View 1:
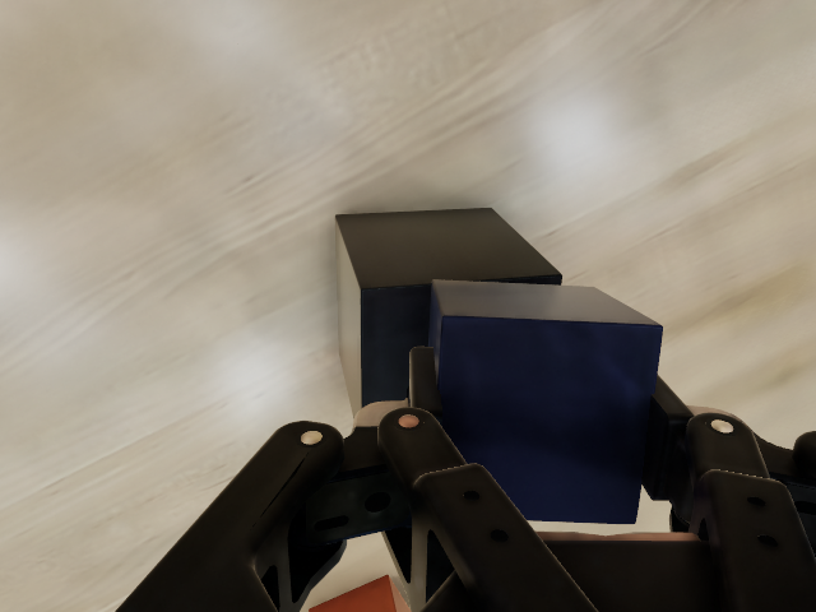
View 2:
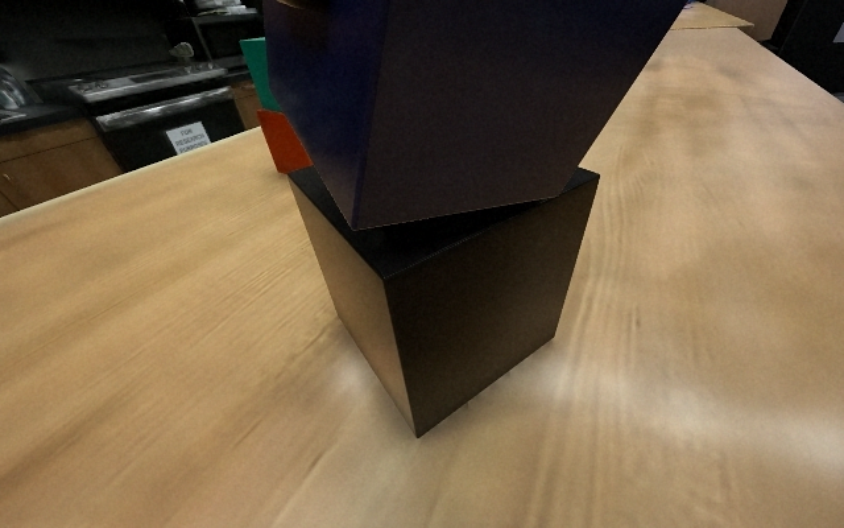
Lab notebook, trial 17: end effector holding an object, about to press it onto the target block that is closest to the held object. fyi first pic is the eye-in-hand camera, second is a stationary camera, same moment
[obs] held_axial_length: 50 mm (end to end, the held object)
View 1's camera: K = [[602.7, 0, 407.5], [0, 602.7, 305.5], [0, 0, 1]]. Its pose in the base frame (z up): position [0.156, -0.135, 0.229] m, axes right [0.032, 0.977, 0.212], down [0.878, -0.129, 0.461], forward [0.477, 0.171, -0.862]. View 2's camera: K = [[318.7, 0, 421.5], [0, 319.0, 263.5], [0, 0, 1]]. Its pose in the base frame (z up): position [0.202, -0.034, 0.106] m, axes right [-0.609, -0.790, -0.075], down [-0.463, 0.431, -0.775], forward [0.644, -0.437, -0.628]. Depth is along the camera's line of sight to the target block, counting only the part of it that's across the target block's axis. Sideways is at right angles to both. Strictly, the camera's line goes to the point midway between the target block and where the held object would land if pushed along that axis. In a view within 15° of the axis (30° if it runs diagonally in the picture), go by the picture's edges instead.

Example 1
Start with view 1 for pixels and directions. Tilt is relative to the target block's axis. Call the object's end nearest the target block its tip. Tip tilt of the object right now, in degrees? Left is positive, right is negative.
-3°
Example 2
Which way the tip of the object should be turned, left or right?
It should be turned to the left.
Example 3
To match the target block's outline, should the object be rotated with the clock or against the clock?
against
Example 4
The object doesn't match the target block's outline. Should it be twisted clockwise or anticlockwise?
anticlockwise
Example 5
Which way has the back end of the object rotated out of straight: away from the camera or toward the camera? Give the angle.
Toward the camera, 20°
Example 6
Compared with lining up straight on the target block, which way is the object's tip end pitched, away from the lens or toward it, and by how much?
Away from the lens, 20°
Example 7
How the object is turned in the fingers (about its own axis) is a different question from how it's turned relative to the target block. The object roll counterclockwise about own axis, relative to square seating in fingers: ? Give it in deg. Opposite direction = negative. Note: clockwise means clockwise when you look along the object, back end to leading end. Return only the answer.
-2
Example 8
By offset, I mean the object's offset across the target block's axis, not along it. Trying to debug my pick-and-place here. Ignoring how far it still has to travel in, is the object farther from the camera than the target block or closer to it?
Closer
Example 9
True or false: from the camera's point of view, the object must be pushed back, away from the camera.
True
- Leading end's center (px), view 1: [507, 360]
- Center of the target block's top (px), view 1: [458, 370]
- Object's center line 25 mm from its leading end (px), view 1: [522, 388]
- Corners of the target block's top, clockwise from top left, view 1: [359, 288], [564, 274], [538, 435], [361, 458]
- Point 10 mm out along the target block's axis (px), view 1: [467, 387]
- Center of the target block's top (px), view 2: [428, 172]
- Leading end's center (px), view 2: [413, 144]
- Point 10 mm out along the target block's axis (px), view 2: [426, 137]
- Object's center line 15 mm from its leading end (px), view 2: [431, 71]
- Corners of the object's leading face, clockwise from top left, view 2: [268, 90], [443, 101], [558, 197], [351, 233]
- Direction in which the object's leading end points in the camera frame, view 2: [-0.25, 0.68, 0.69]
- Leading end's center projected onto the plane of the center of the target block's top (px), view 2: [418, 197]
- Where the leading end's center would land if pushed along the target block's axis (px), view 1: [492, 338]
